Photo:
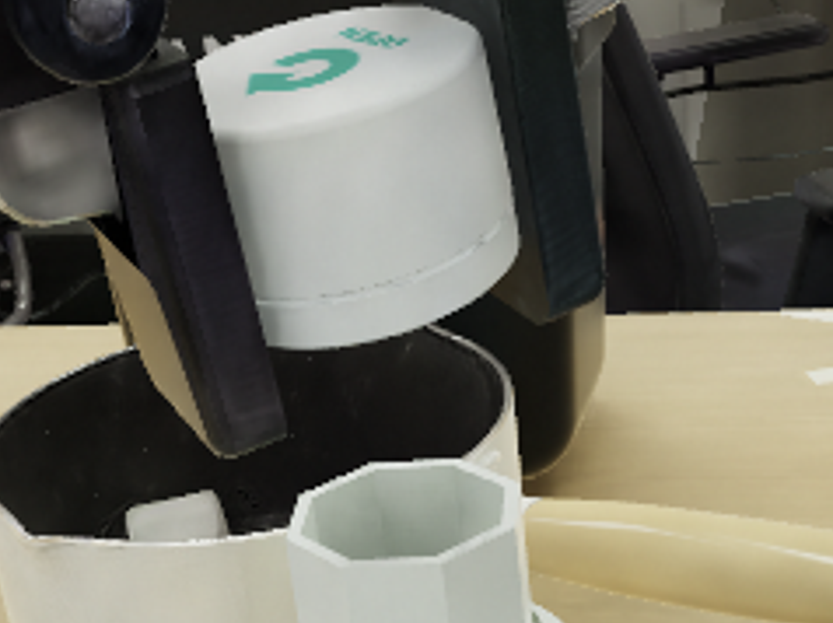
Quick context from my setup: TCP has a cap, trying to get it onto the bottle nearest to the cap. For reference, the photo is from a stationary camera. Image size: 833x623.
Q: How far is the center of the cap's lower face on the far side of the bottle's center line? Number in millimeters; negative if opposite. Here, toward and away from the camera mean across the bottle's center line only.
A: -0.1

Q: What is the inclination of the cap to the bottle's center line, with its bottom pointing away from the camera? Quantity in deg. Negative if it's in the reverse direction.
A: 5.7

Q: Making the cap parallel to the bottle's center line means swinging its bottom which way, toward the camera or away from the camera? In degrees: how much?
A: Toward, 5.7°

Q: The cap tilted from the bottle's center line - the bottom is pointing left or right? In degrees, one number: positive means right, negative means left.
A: 5.4

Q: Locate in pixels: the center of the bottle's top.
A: (402,509)

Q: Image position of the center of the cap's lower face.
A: (363,272)

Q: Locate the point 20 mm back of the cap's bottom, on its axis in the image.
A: (317,70)

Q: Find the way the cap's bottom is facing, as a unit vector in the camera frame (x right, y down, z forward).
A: [0.22, 0.83, 0.52]

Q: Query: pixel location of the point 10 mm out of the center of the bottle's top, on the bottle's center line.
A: (391,419)

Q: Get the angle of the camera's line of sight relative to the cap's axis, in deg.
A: 65.7°

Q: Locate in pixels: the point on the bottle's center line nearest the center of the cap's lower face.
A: (373,270)

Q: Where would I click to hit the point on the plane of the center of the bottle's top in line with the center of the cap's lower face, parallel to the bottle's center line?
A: (393,511)
